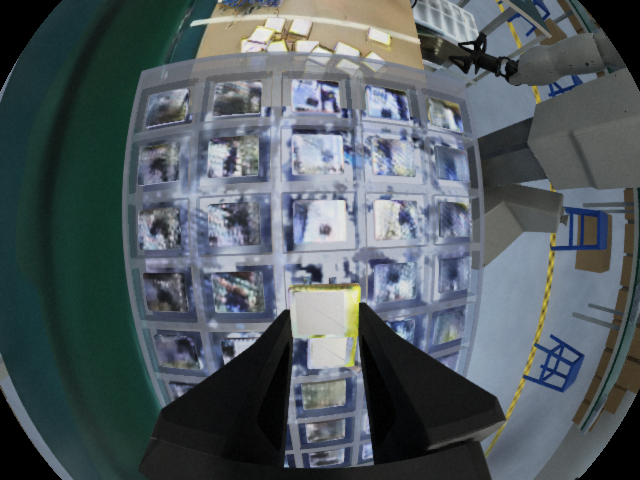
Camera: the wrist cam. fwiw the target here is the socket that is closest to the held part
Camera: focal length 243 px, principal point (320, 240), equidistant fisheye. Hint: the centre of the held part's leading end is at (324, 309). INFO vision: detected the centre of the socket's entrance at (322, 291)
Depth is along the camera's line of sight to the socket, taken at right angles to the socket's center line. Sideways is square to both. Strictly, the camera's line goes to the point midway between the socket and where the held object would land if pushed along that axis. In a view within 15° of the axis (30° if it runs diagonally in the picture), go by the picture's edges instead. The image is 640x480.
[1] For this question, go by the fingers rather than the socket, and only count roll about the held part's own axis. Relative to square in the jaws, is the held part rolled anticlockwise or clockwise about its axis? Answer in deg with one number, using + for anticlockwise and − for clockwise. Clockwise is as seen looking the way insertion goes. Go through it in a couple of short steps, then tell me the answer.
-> Across its leading end, its midline runs from (290, 309) to (359, 308)
Square in the fingers, that would run from (290, 310) to (359, 308)
So it's rolled about 1° clockwise
Final answer: -1
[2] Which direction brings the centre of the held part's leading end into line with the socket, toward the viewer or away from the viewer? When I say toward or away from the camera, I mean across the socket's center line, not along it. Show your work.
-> Leading end at (324, 309), socket at (322, 291)
Gap along the axis ≈ 35.0 mm
Pushed straight in, it lands at (314, 290)
Its miss has a component of 4.9 px toward the viewer
Scale that way ≈ 1.56 px/mm
Offset = 4.9 / 1.56 = 3.1 mm
Final answer: Away
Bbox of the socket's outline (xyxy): [283, 260, 359, 321]
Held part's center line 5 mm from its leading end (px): (324, 314)
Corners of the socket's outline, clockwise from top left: (283, 264), (359, 260), (359, 315), (286, 321)
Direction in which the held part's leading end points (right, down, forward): [0.02, -0.14, 0.99]
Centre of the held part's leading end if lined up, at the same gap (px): (334, 310)
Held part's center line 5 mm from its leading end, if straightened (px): (326, 313)
